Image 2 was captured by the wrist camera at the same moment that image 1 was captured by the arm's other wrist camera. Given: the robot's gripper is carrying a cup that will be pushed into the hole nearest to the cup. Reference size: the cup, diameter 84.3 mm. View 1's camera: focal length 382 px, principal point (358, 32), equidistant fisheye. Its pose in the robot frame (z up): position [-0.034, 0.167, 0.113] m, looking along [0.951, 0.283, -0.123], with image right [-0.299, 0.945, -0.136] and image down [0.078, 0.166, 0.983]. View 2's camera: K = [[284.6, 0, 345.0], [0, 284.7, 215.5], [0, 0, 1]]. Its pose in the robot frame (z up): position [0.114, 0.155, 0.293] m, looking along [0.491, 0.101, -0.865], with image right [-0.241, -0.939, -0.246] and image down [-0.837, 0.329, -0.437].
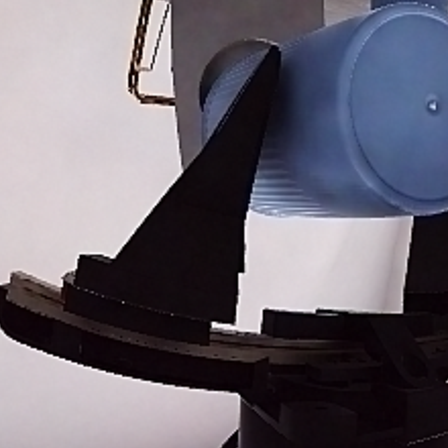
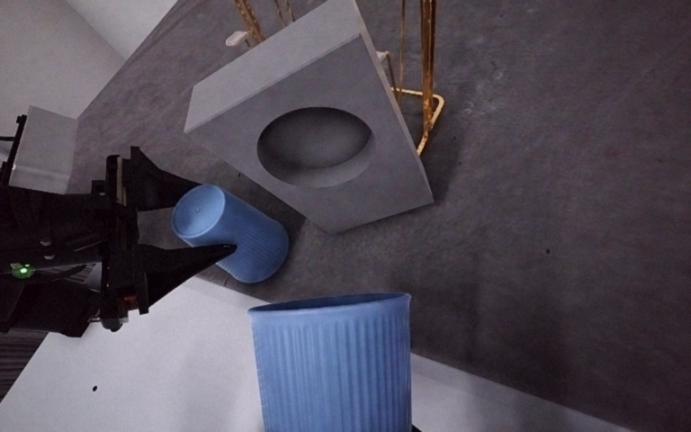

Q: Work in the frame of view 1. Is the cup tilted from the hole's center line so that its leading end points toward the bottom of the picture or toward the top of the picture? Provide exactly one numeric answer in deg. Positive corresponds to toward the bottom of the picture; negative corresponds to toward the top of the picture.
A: +14
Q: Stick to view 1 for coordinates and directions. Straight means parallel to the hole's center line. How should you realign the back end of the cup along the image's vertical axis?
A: Tilt it down
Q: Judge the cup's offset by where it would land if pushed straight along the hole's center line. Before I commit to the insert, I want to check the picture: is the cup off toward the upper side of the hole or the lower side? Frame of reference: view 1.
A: It's off toward the lower side in the picture.
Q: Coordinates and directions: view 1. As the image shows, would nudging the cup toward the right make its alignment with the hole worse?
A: No
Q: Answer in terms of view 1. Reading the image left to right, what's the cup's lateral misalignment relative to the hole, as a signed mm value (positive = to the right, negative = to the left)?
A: -4 mm
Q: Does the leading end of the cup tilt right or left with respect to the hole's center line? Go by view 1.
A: Left
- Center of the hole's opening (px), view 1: (255, 94)
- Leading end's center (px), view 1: (285, 132)
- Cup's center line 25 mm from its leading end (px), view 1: (305, 129)
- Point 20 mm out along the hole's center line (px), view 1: (259, 97)
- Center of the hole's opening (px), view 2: (318, 154)
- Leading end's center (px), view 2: (330, 300)
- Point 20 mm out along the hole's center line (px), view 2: (319, 176)
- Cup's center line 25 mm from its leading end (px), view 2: (334, 350)
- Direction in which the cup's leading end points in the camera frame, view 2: [-0.09, -0.97, 0.22]
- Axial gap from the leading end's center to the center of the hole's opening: 108 mm
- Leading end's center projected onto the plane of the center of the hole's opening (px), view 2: (317, 146)
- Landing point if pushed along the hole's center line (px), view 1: (250, 105)
